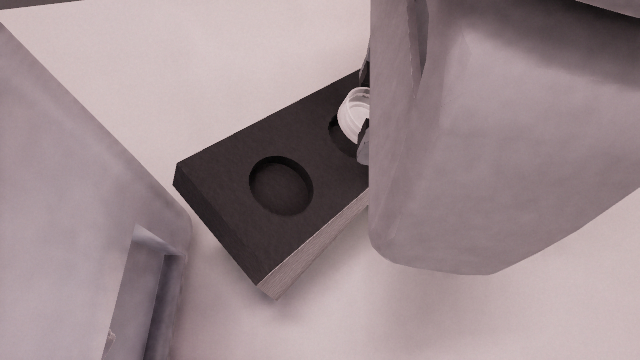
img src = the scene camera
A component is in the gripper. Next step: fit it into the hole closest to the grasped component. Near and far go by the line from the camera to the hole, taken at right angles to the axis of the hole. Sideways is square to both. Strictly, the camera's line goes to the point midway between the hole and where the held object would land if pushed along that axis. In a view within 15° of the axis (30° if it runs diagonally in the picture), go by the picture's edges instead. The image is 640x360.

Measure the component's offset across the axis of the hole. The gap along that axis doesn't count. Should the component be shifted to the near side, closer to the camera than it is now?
No
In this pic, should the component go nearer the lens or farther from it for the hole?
Farther
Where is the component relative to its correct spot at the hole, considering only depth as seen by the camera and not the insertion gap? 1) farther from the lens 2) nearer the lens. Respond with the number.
2
